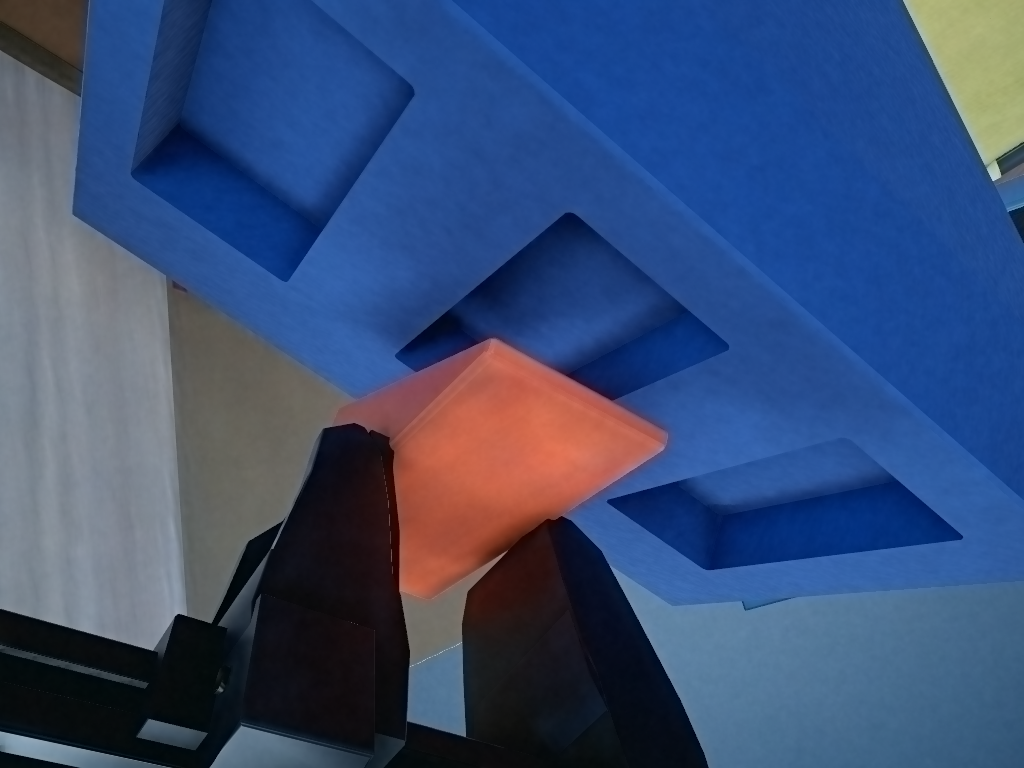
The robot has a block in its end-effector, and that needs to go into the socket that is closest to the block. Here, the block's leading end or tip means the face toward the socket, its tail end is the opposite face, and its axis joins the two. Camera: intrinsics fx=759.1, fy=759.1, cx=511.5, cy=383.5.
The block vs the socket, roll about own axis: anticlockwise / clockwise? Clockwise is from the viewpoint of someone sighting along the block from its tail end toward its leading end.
Clockwise

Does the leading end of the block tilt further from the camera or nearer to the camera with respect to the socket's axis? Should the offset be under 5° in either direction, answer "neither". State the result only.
Nearer

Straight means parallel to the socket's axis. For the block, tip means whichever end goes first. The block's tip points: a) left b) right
a

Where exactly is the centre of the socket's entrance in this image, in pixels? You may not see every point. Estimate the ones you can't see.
[537, 352]

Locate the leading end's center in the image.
[480, 416]

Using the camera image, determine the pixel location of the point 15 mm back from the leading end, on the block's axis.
[450, 508]

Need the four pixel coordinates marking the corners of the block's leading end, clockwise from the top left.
[338, 405], [491, 333], [675, 431], [473, 465]

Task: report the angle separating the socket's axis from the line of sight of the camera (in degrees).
57

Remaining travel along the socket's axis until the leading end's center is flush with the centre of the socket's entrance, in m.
0.0150 m

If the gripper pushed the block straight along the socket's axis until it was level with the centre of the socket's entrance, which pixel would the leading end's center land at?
[515, 343]

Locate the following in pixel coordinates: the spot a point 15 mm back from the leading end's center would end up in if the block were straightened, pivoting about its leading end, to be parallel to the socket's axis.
[440, 499]
